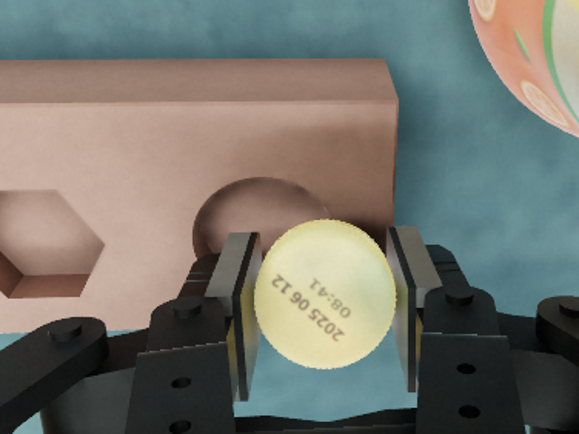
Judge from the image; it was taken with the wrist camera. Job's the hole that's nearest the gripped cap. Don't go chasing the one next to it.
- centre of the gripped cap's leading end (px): [325, 284]
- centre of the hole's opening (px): [264, 241]
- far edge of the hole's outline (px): [263, 299]
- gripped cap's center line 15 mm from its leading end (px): [325, 298]
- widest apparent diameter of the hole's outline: 144 px
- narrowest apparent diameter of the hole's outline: 122 px
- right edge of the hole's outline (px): [336, 244]
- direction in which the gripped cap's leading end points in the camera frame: [-0.05, -0.05, 1.00]
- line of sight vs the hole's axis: 32 degrees
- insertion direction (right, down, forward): [-0.06, -0.45, 0.89]
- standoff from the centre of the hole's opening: 9.7 mm
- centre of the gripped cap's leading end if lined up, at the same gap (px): [261, 263]
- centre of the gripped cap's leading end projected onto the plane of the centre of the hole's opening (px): [324, 261]
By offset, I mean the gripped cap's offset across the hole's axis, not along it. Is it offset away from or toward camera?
Away
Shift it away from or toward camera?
Toward
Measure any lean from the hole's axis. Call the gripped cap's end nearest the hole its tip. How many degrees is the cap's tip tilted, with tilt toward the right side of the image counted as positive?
2°
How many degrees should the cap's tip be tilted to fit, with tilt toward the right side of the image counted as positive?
-2°
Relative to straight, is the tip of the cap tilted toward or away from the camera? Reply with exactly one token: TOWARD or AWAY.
AWAY
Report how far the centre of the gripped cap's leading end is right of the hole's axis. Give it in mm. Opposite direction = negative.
14.8
